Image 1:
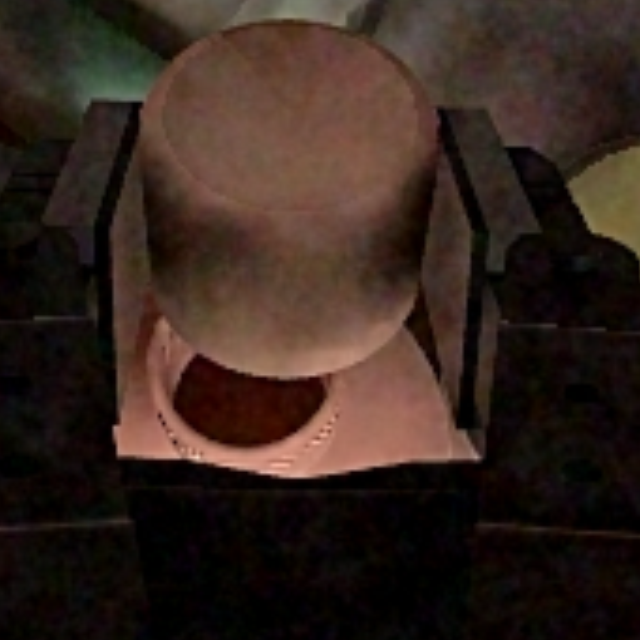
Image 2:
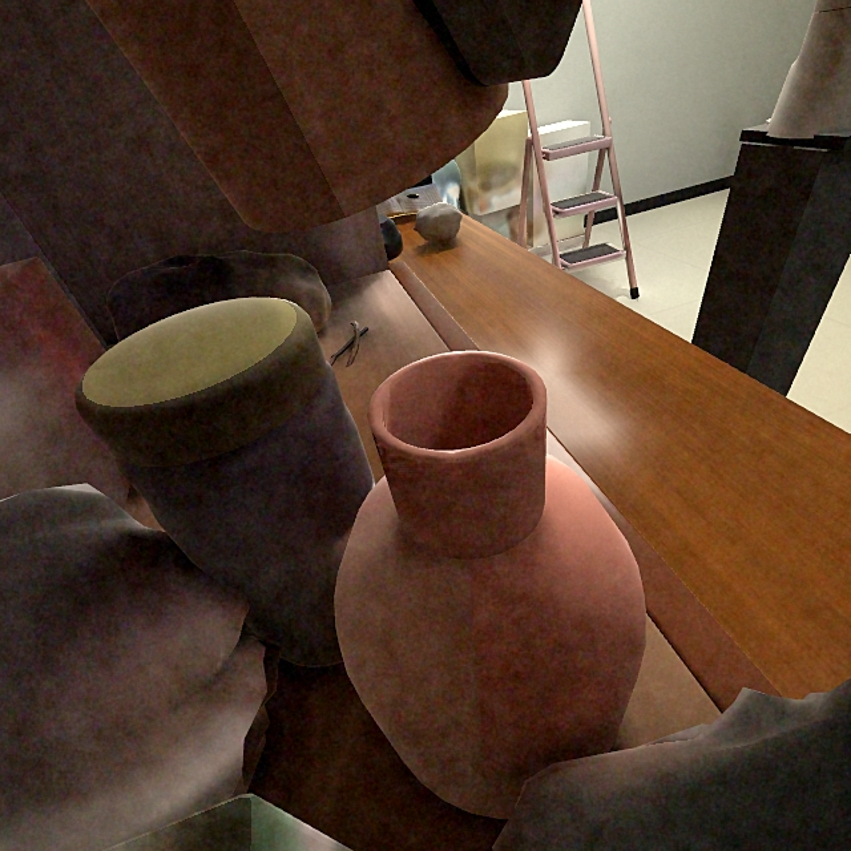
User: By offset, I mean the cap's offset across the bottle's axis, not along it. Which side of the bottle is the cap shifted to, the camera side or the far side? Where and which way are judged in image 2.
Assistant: The far side, 1.7 mm.
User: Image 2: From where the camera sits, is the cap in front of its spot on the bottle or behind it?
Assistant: behind
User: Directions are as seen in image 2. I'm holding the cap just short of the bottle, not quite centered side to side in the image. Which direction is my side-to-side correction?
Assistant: Rightward.
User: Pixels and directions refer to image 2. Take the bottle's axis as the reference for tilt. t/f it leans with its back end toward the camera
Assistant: true
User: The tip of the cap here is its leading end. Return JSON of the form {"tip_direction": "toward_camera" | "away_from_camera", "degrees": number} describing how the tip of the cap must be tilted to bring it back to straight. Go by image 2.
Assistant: {"tip_direction": "toward_camera", "degrees": 11.8}
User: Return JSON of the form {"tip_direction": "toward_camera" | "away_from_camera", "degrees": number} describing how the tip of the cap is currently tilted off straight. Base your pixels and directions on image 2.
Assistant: {"tip_direction": "away_from_camera", "degrees": 11.8}
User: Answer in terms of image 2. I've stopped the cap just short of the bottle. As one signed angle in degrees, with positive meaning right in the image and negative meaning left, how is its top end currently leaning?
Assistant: -12.2°
